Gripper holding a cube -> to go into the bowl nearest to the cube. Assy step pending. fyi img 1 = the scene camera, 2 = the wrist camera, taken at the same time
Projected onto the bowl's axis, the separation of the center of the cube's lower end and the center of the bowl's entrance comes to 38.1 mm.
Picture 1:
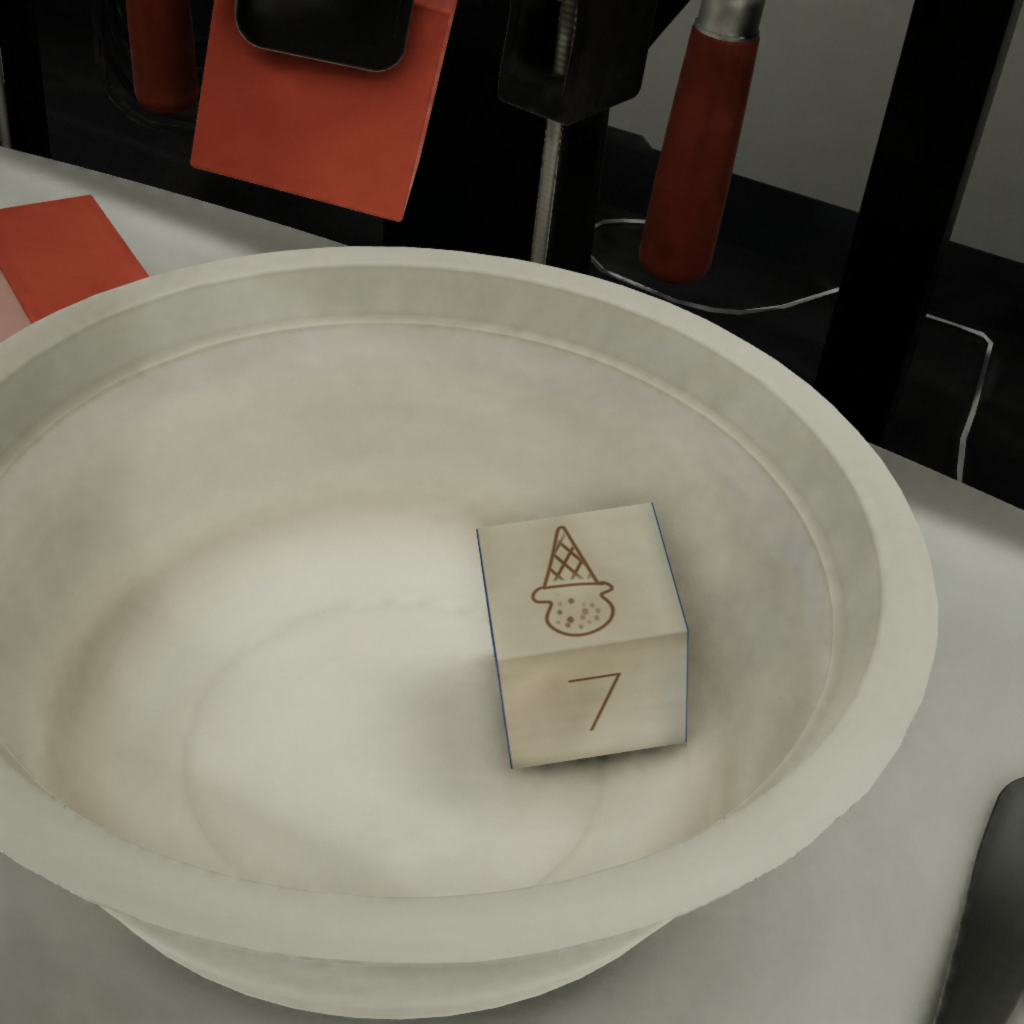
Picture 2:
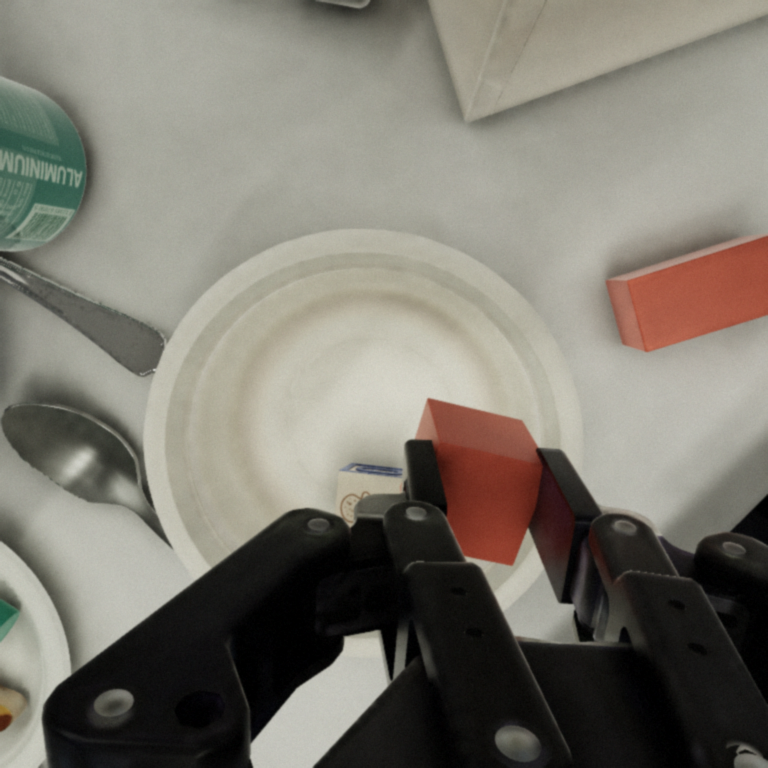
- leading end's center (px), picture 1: (311, 164)
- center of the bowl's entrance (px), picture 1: (408, 497)
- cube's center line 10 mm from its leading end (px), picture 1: (325, 98)
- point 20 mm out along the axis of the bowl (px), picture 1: (413, 385)
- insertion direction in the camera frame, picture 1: [-0.08, 0.78, 0.63]
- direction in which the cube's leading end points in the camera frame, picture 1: [-0.26, 0.82, 0.50]
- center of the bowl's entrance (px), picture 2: (360, 454)
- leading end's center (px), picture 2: (460, 454)
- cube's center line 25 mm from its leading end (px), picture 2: (475, 498)
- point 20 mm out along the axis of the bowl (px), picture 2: (356, 470)
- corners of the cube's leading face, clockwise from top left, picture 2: (427, 397), (523, 419), (490, 507), (398, 488)
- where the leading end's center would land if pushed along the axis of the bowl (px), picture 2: (452, 425)
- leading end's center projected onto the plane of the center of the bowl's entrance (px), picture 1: (313, 381)
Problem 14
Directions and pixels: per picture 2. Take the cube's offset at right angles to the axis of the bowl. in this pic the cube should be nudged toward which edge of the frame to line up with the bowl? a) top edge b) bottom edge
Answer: b
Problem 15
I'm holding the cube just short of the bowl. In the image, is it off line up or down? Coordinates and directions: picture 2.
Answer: up
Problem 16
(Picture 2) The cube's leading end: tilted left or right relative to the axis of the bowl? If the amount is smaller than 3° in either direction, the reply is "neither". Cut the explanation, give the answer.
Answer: left
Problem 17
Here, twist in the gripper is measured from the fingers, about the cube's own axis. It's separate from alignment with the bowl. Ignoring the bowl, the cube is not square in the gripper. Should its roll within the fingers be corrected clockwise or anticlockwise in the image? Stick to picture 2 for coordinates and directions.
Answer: Anticlockwise
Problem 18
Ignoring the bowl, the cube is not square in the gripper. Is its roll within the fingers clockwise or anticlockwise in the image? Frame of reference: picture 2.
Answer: Clockwise
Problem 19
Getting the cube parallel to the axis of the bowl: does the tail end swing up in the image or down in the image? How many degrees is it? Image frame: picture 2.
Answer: up, 12°
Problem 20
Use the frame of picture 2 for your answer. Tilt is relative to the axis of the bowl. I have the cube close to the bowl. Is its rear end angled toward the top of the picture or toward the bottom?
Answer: Bottom
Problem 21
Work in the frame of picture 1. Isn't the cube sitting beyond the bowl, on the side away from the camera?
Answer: Yes
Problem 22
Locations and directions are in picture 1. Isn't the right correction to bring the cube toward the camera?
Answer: Yes
